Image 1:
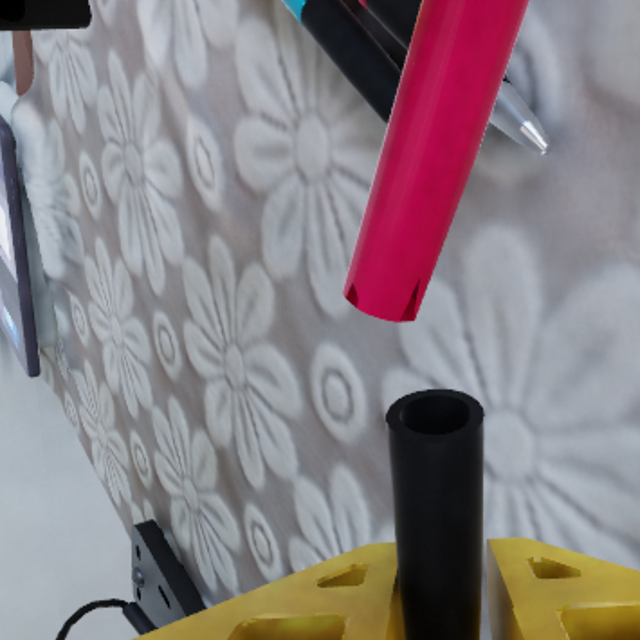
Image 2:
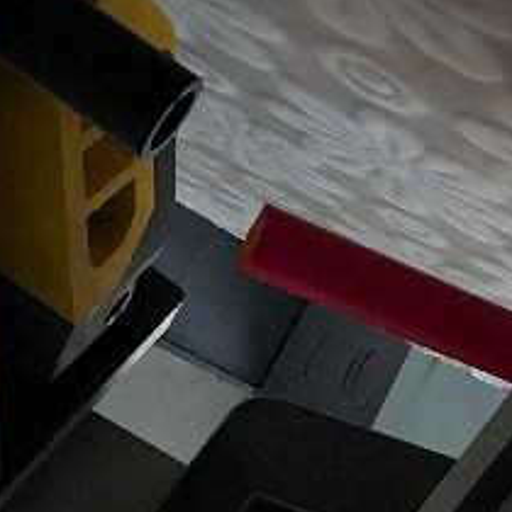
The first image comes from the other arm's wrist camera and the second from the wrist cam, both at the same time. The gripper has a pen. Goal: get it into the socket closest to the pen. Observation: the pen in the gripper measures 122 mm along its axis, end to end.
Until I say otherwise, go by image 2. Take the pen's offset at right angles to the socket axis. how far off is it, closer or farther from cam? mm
closer, 1.4 mm
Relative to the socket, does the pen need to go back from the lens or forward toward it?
Back from the lens, 1.4 mm.
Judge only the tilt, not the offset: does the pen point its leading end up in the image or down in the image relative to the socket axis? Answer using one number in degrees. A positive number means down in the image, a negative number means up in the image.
11.7
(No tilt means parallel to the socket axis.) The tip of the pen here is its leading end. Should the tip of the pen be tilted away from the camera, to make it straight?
Yes
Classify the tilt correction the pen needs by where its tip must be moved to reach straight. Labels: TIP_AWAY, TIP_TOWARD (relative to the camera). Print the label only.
TIP_AWAY
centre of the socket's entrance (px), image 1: (436, 414)
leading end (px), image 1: (383, 301)
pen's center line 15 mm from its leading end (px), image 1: (434, 139)
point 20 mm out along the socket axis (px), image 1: (430, 224)
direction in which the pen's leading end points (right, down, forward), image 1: [-0.30, 0.82, 0.48]
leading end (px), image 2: (252, 236)
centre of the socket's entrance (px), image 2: (173, 120)
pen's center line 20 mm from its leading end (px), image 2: (422, 308)
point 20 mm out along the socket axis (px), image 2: (330, 231)
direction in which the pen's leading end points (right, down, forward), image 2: [-0.86, -0.40, -0.33]
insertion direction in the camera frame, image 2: [-0.81, -0.58, -0.05]
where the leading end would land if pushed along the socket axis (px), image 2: (140, 158)
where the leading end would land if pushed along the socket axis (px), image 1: (391, 430)
